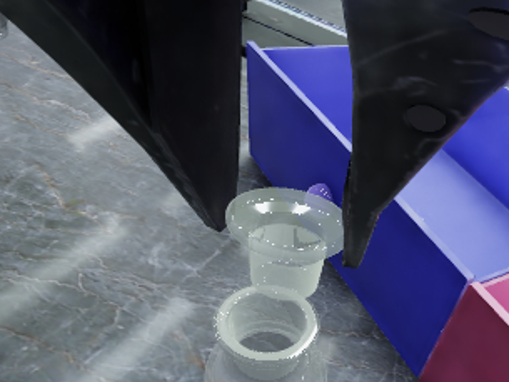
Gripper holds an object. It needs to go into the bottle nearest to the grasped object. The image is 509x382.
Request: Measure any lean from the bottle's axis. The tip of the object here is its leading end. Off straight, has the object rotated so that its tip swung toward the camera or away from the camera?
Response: Toward the camera
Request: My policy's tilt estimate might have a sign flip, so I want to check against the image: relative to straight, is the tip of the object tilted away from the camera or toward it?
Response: The tip is tilted toward the camera.
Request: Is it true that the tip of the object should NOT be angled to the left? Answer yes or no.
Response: yes
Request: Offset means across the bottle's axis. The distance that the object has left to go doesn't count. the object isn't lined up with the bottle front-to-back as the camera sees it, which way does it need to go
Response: forward, toward the camera
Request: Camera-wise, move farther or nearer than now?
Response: Nearer
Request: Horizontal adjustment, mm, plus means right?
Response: -5.3 mm
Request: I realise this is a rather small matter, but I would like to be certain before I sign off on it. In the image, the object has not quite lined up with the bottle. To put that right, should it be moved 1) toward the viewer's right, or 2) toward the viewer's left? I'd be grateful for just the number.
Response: 2
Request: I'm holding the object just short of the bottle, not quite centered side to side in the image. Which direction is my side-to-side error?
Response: Rightward.
